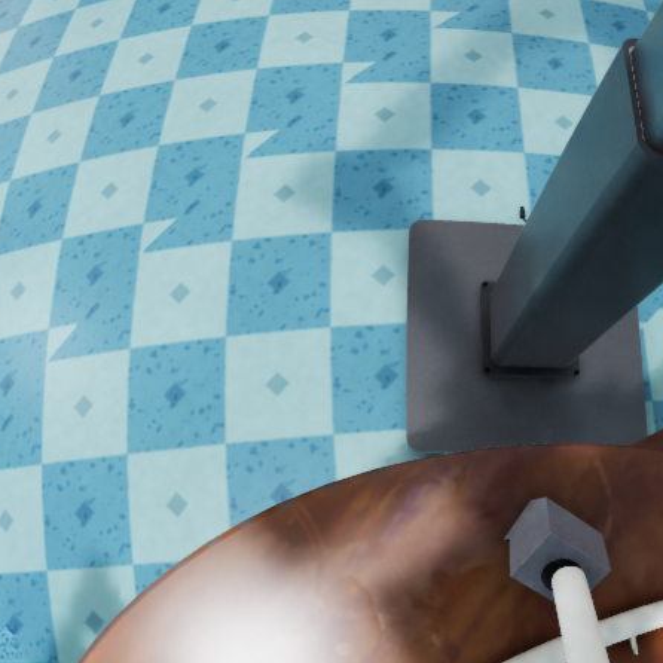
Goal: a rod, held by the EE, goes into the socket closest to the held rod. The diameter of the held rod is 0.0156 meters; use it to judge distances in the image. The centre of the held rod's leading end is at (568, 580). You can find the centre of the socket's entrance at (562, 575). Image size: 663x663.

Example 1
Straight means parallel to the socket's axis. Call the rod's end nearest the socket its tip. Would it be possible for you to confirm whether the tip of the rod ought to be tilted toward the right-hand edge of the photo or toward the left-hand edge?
It ought to be tilted toward the right-hand edge.

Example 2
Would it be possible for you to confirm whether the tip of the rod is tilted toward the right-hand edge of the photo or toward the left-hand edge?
It is tilted toward the left-hand edge.

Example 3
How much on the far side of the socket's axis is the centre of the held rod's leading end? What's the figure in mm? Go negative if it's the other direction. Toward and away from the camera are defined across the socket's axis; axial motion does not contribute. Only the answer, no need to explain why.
-0.3

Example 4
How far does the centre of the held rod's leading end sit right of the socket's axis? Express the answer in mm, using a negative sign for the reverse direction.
2.7

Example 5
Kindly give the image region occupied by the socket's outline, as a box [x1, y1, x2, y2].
[541, 558, 582, 592]

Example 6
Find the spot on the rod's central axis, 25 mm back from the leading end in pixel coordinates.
(576, 614)

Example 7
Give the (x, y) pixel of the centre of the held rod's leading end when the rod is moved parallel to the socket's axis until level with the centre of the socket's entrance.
(567, 574)
